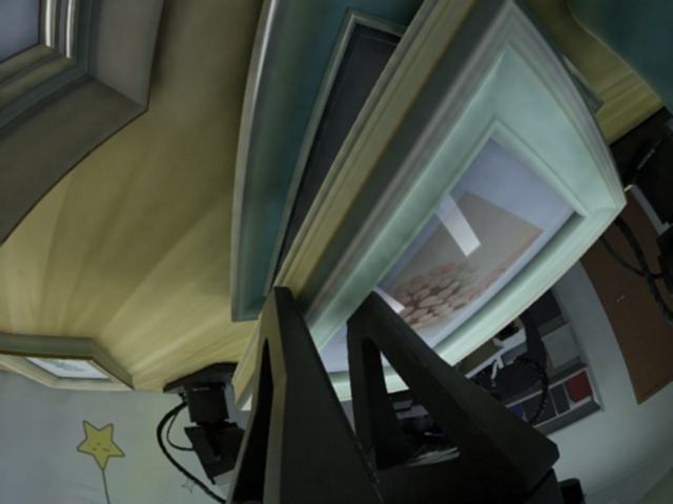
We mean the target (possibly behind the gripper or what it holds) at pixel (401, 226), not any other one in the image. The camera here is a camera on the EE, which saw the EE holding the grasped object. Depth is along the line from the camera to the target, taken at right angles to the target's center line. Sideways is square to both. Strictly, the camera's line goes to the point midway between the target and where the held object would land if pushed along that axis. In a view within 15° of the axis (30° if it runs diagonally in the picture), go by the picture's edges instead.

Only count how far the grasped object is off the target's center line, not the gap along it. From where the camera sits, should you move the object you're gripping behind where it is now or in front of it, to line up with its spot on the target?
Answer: In front
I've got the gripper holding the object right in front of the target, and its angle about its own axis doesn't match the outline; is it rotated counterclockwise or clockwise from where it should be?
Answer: It's rotated 11° clockwise from where it should be.
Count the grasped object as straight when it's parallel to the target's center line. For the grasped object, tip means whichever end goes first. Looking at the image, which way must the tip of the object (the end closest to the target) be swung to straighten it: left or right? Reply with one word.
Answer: right
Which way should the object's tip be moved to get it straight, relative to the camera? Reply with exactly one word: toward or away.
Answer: toward
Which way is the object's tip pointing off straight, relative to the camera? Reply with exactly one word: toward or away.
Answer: away
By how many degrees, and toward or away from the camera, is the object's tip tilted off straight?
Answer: 11 degrees, away from the camera.
